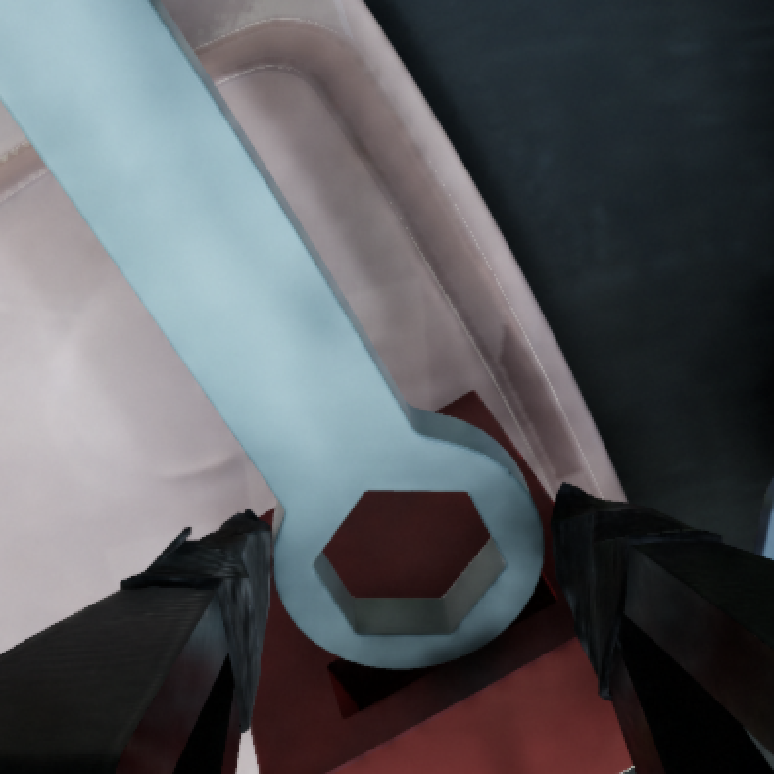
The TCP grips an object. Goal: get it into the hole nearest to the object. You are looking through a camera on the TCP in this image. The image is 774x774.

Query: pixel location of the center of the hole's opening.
(438, 634)

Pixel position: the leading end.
(462, 636)

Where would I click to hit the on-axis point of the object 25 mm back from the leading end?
(387, 512)

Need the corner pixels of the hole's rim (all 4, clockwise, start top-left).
(326, 665), (529, 550), (559, 600), (342, 720)

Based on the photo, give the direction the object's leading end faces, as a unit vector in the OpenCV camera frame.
[0.51, 0.71, 0.49]

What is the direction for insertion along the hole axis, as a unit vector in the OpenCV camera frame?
[0.51, 0.64, 0.57]

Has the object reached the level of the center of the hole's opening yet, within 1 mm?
Yes

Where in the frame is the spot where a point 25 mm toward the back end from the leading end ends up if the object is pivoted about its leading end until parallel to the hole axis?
(388, 523)

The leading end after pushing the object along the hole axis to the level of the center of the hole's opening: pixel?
(464, 639)

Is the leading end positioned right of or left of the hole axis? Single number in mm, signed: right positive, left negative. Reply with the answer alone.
2.9

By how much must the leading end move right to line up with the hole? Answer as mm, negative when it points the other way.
-2.9

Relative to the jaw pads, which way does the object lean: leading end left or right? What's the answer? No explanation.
Right

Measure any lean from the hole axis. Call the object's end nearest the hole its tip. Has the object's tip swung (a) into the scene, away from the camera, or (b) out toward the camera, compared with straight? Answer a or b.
b

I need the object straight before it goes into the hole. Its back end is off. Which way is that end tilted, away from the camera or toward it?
Away from the camera.

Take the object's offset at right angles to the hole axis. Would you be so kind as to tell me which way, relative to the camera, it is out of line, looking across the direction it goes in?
Toward the camera

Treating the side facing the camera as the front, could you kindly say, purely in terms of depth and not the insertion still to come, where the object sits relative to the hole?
In front of it

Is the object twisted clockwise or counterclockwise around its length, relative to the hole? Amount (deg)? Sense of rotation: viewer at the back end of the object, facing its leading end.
6.4 deg clockwise

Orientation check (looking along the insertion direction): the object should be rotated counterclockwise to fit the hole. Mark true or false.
True
